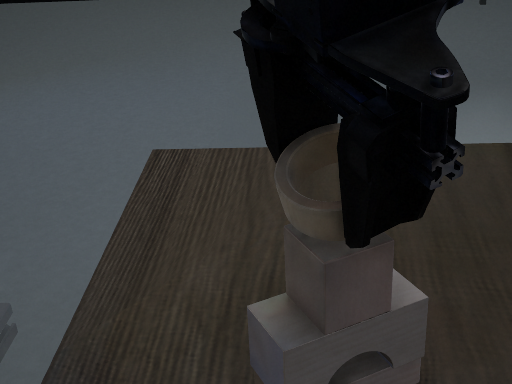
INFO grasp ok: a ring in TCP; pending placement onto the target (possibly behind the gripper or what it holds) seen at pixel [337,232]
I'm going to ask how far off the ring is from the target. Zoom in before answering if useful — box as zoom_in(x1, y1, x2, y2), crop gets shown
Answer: zoom_in(230, 100, 460, 330)
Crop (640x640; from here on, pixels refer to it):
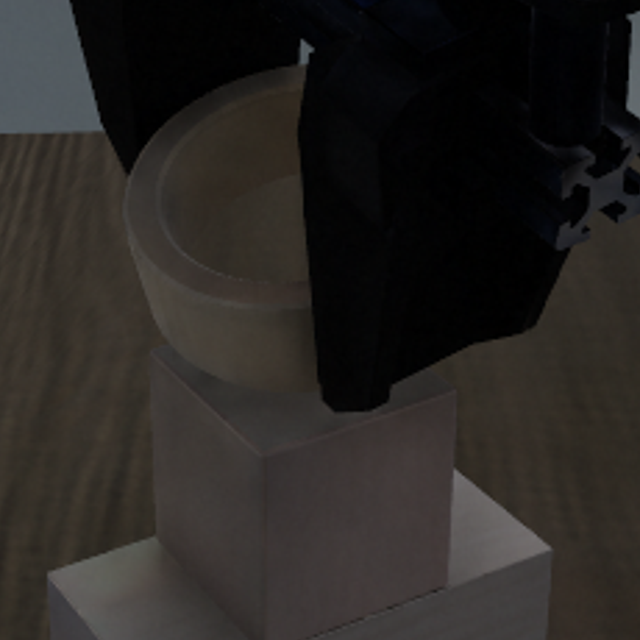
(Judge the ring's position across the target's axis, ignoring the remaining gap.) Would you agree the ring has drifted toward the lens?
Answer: Yes
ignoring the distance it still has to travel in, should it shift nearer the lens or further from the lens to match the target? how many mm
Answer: further from the lens, 1 mm
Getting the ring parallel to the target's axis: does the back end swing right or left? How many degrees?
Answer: 9.3 deg right
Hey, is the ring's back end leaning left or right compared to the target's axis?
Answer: left
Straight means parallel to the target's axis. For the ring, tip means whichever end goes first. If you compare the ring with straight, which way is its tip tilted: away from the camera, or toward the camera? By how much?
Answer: Away from the camera, 18.3 degrees
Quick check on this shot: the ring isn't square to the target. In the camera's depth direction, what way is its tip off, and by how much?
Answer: Away from the camera, 18.3°
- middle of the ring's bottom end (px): (313, 262)
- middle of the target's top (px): (300, 367)
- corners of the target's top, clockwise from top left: (144, 347), (334, 290), (463, 387), (260, 455)
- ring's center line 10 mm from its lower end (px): (300, 205)
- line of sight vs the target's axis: 58.8 deg
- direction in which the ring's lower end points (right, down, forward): [0.24, 0.68, 0.69]
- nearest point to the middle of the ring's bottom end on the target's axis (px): (300, 257)
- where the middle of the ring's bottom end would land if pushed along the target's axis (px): (313, 372)
